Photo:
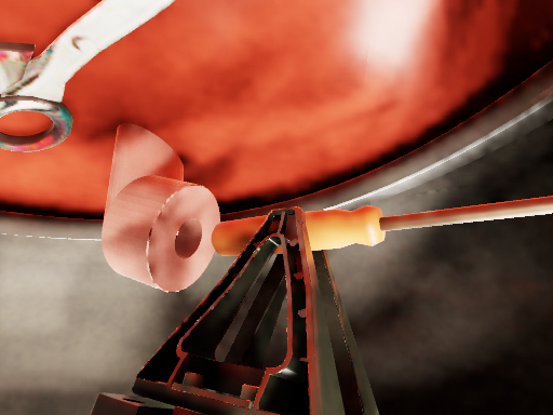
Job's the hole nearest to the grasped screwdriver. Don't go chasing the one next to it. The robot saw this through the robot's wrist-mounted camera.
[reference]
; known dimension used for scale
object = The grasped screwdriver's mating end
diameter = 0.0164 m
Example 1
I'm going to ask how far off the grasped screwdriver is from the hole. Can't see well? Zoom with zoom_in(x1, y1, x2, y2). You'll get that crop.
zoom_in(130, 180, 260, 310)
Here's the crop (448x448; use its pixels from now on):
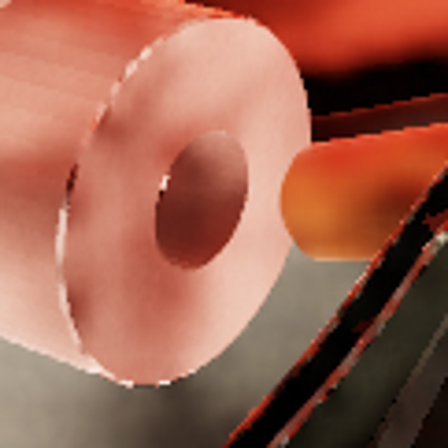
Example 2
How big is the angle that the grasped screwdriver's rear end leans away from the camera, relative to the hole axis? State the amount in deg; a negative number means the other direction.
-11
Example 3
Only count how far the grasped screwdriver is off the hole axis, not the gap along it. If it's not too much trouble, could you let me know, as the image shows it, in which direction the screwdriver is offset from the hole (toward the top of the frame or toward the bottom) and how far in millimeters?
Toward the top of the frame, 3.3 mm
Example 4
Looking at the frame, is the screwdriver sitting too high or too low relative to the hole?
Too high
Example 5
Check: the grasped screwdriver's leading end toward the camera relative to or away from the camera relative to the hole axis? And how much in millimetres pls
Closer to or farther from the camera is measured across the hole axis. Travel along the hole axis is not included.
4.6 mm toward
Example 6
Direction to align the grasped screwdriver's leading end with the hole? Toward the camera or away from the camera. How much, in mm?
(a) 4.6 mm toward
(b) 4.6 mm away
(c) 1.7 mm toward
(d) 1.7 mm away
b
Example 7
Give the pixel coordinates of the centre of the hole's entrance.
(204, 200)
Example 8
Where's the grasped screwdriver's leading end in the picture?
(299, 204)
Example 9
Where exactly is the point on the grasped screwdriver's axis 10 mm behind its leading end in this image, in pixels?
(357, 198)
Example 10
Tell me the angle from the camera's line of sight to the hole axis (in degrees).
54
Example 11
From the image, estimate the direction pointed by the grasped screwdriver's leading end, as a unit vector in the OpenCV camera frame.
[-0.86, 0.13, 0.49]
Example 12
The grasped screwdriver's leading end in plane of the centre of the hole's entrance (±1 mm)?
no
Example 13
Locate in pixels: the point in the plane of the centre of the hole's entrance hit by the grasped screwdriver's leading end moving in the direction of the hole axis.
(192, 174)
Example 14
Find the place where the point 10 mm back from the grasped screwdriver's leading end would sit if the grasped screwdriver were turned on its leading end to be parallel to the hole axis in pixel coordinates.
(360, 222)
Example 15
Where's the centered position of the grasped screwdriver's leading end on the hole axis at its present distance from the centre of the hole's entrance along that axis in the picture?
(309, 231)
